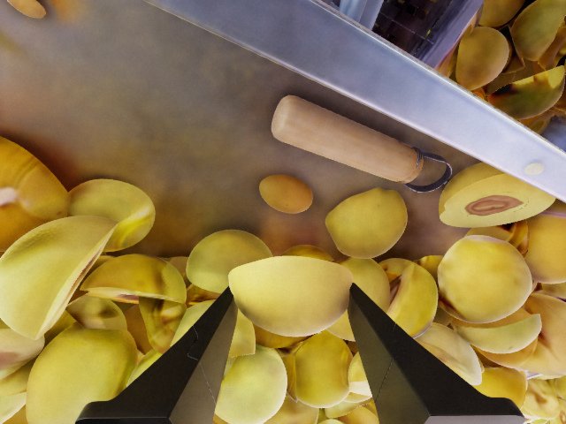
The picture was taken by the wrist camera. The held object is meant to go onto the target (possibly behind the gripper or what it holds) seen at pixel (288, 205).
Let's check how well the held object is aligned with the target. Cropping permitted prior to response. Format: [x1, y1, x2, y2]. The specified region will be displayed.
[170, 160, 410, 400]
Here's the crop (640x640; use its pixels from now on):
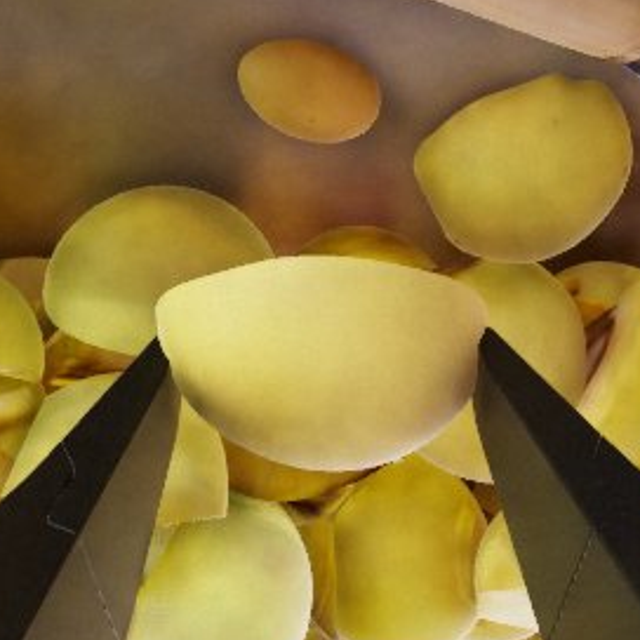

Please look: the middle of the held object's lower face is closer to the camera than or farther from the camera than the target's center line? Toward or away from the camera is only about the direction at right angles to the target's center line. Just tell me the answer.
Farther

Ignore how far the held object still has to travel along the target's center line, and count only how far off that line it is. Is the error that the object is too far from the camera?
Yes

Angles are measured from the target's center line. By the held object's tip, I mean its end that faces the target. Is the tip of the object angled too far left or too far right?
Too far right

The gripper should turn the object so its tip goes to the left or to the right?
So the tip goes to the left.

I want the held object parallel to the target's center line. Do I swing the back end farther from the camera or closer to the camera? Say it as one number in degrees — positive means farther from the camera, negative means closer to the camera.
-12
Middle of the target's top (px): [315, 121]
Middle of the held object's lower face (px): [325, 316]
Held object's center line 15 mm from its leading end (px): [329, 390]
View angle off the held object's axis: 72°
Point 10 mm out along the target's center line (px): [320, 149]
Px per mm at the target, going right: 3.9
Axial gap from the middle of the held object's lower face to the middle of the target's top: 53.3 mm
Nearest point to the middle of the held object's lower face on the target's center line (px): [346, 302]
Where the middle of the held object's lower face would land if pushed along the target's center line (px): [298, 135]
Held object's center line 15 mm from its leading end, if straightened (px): [335, 383]
